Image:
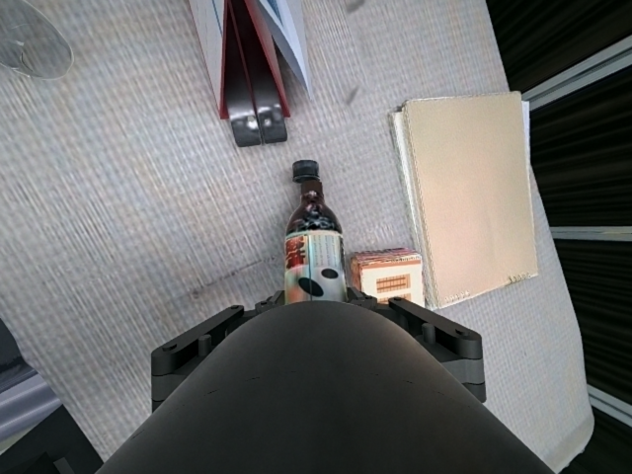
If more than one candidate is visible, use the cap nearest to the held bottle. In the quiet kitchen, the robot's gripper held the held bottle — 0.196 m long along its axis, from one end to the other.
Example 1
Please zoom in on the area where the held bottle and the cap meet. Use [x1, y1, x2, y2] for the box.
[250, 170, 360, 280]
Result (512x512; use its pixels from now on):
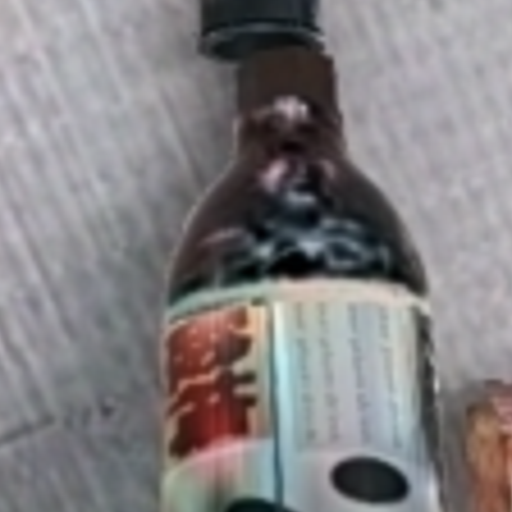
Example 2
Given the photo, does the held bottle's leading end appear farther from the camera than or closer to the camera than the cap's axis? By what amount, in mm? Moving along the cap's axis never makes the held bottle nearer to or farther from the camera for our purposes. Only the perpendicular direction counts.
Hard to tell from this view: somewhere between 11.0 mm closer and 6.0 mm farther. I'd look again from closer, or from another side.
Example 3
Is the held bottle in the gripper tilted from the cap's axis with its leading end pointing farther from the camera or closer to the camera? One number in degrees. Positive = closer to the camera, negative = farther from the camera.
-15.1
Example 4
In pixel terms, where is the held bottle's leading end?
[287, 72]
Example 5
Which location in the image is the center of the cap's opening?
[261, 49]
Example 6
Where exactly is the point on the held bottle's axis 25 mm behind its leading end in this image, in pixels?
[291, 169]
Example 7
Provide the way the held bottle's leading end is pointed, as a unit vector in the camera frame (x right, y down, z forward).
[-0.04, -0.97, 0.22]
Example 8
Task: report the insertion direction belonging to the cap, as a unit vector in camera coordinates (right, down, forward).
[-0.04, -1.00, -0.04]
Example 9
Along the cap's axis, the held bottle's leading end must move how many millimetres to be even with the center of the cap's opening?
5.7 mm
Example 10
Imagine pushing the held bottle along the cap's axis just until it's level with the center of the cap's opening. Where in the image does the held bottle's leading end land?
[286, 49]
